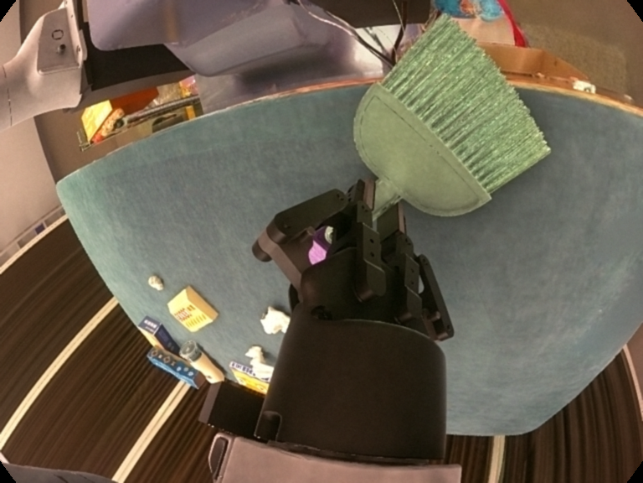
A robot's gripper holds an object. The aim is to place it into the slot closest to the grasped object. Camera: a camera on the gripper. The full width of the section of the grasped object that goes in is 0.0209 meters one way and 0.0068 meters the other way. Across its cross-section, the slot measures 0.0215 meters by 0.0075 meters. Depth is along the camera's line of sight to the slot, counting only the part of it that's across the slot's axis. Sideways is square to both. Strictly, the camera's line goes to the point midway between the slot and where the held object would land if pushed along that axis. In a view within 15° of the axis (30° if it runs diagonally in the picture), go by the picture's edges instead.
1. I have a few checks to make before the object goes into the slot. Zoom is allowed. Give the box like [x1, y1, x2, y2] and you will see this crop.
[270, 200, 370, 300]
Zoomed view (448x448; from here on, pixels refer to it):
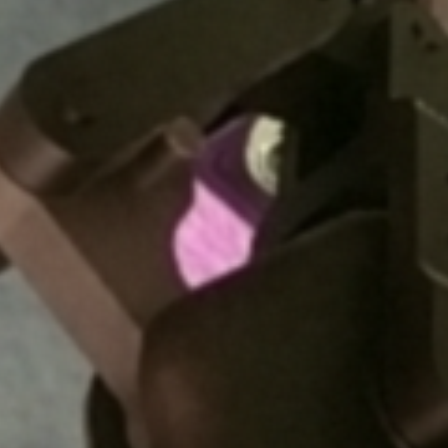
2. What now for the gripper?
Roll the object 12° clockwise, as seen from its tail end. Move the object 5.1 mm toward the camera. Then guide it straight in.
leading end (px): (269, 180)
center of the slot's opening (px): (256, 194)
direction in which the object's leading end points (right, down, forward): [-0.57, 0.50, 0.65]
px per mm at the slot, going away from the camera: 3.2
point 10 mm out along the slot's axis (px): (286, 167)
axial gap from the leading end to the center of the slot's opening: 0.8 mm
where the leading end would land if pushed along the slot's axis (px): (266, 182)
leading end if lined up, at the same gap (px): (258, 192)
